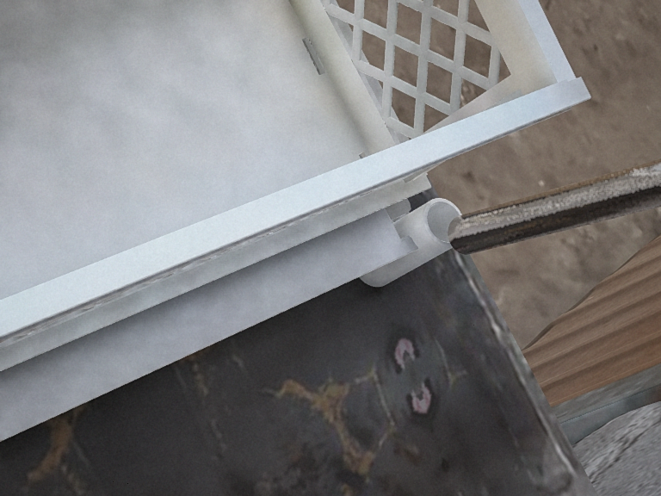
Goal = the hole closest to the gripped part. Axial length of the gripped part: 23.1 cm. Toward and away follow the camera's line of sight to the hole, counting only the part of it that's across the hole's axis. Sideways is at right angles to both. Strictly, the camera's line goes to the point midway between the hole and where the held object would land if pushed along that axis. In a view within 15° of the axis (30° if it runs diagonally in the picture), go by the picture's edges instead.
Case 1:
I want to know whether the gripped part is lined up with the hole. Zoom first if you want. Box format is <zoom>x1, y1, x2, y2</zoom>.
<zoom>410, 160, 550, 300</zoom>
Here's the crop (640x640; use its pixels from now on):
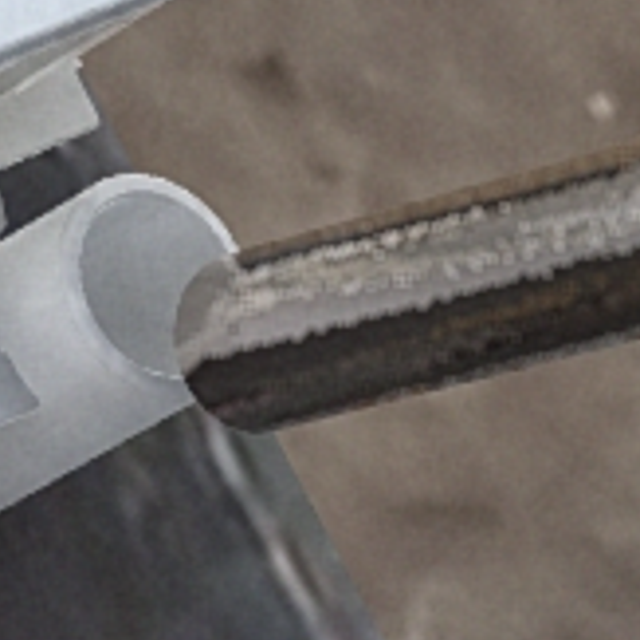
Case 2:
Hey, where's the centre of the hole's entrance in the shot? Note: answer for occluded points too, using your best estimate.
[160, 283]
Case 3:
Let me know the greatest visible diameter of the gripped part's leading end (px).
183 px
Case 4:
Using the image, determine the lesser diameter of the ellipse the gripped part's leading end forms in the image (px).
150 px
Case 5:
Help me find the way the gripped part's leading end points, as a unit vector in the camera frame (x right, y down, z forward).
[-0.48, 0.14, 0.86]
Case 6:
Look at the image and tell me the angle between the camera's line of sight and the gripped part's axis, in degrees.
34°
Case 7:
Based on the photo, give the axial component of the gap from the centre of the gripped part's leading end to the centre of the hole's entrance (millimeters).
3 mm
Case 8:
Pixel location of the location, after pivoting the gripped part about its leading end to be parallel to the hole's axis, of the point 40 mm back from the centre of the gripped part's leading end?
[532, 183]
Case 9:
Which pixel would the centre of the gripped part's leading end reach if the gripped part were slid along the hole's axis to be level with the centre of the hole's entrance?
[228, 355]
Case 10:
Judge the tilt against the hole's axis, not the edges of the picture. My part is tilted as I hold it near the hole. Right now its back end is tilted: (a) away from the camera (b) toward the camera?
b
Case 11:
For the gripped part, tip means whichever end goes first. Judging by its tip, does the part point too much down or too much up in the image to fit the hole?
up
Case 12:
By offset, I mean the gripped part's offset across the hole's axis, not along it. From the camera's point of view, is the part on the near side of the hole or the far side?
The far side.
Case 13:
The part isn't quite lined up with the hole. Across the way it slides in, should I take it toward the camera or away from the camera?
toward
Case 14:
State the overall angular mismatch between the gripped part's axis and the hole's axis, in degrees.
11°
